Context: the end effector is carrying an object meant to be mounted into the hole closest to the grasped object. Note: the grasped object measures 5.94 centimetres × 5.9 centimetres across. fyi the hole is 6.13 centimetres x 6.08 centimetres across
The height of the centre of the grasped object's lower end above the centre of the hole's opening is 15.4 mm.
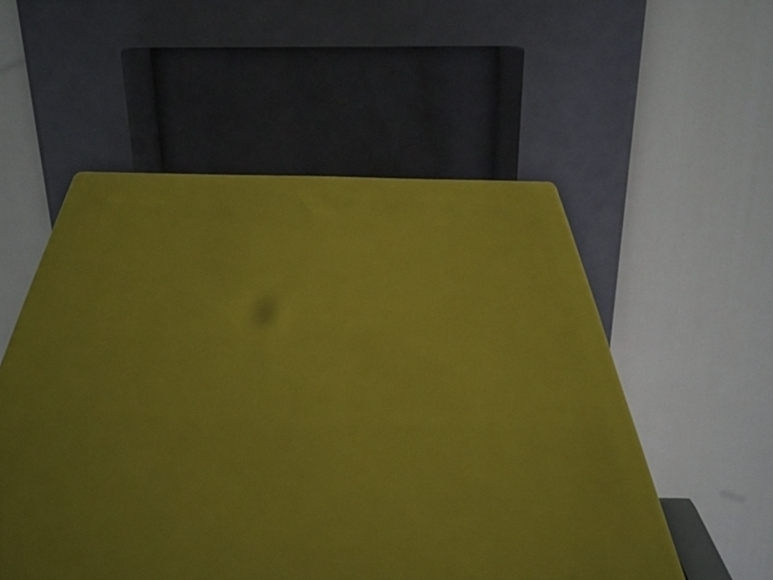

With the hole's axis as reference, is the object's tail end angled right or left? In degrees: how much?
right, 1°
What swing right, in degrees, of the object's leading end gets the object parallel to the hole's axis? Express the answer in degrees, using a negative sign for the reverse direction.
+1
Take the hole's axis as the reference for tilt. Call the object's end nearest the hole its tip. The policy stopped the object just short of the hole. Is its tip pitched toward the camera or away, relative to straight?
Its tip is pitched toward the camera.
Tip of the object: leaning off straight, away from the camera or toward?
Toward
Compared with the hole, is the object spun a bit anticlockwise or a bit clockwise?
clockwise
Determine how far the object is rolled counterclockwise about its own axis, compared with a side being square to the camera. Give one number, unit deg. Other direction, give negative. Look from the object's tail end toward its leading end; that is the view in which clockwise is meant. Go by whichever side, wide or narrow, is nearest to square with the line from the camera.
0
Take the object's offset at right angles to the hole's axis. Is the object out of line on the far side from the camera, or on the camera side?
On the far side from the camera, 10 mm.
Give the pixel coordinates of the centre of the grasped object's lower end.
(320, 334)
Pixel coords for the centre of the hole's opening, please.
(330, 242)
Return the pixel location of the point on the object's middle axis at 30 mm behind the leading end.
(317, 517)
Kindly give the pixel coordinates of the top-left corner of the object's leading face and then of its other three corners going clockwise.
(73, 167), (556, 178), (484, 444), (149, 446)
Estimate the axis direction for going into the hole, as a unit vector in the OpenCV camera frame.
[-0.06, -0.34, 0.94]
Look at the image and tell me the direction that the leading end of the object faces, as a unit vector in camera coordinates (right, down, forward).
[-0.05, -0.71, 0.70]
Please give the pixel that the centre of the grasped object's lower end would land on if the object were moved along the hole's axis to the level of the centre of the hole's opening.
(322, 298)
